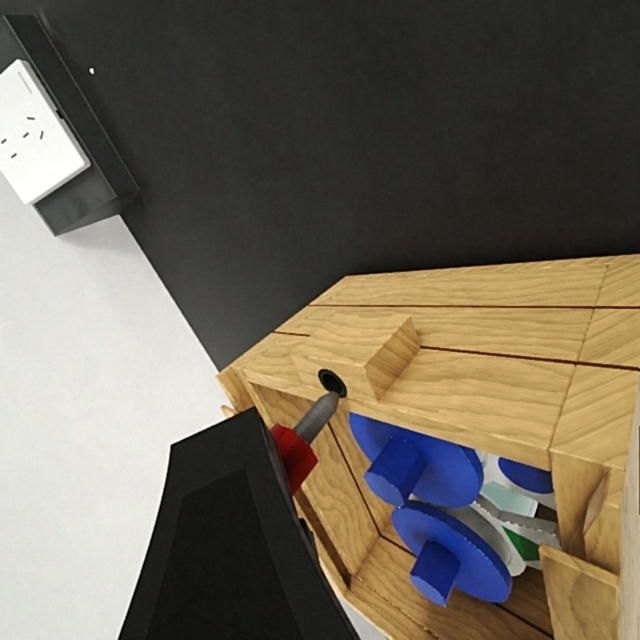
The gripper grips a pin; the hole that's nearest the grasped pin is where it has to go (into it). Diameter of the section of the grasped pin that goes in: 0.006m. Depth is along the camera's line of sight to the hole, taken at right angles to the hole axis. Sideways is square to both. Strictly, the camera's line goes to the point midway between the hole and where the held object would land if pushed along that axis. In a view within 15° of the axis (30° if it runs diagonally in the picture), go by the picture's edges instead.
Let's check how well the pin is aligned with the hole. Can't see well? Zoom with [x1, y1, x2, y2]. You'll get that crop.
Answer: [250, 310, 400, 460]
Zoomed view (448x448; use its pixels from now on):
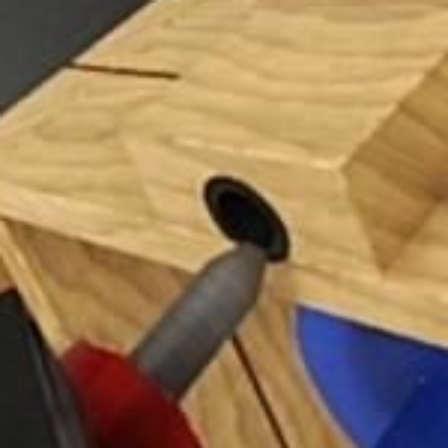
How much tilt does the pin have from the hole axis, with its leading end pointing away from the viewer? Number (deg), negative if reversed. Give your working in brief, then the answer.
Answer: If it were straight, the pin would be seen about 61° from end-on
It's seen about 63° from end-on
Its back end leans 63 - 61 = 2° away from the viewer, so its leading end points toward the viewer
Answer: -2
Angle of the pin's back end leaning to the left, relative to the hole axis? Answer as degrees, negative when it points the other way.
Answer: -4
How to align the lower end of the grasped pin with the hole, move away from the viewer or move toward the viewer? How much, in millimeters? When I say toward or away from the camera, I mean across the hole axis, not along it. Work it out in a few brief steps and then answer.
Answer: Leading end at [255, 252], hole at [245, 219]
Gap along the axis ≈ 3.1 mm
Pushed straight in, it lands at [275, 231]
Its miss has a component of 12.6 px toward the viewer
Scale that way ≈ 5.16 px/mm
Offset = 12.6 / 5.16 = 2.4 mm
Answer: 2.4 mm away
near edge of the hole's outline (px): [258, 205]
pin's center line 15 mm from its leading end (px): [158, 373]
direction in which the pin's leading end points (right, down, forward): [0.59, -0.58, 0.56]
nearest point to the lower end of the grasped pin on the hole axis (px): [226, 240]
